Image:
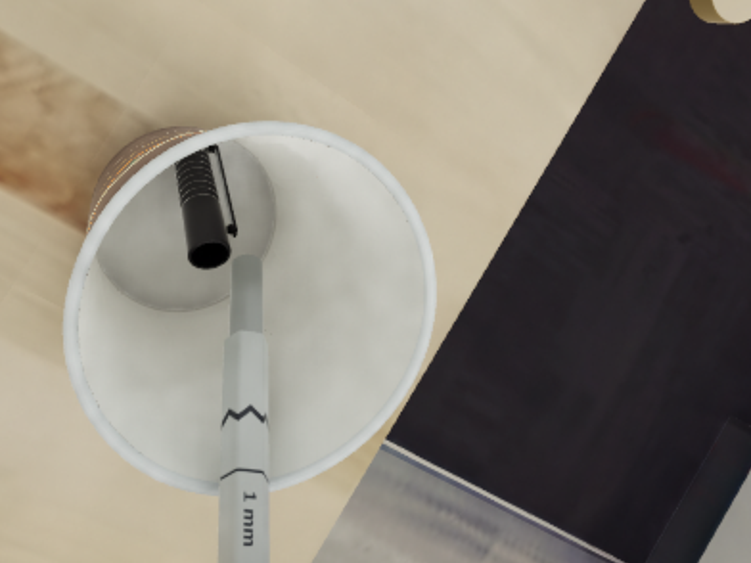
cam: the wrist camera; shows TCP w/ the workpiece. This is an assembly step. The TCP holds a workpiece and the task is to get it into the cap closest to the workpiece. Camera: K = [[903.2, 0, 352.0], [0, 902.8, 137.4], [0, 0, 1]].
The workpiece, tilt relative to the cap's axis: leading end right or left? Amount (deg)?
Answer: 10.2° right

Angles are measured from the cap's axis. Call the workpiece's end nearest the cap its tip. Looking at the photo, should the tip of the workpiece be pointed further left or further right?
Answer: It should be pointed further left.

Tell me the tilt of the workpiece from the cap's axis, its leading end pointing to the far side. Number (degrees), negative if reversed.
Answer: 1.5

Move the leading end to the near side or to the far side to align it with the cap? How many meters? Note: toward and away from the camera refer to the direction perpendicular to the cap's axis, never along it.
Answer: 0.0006 m to the near side

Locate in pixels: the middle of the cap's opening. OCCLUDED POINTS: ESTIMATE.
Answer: [209, 255]

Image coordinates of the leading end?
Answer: [247, 265]

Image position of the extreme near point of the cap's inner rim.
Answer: [207, 242]

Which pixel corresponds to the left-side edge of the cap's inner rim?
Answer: [191, 259]

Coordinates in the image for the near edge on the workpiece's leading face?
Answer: [245, 254]

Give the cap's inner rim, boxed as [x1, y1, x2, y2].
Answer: [191, 242, 227, 267]

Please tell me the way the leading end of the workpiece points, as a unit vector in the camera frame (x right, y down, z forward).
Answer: [-0.08, -0.65, 0.76]

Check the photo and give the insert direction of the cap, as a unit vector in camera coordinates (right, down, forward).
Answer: [-0.26, -0.64, 0.72]

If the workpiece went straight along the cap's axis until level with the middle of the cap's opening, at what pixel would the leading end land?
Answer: [243, 248]

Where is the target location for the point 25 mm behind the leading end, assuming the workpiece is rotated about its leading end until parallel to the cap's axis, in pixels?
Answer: [263, 336]
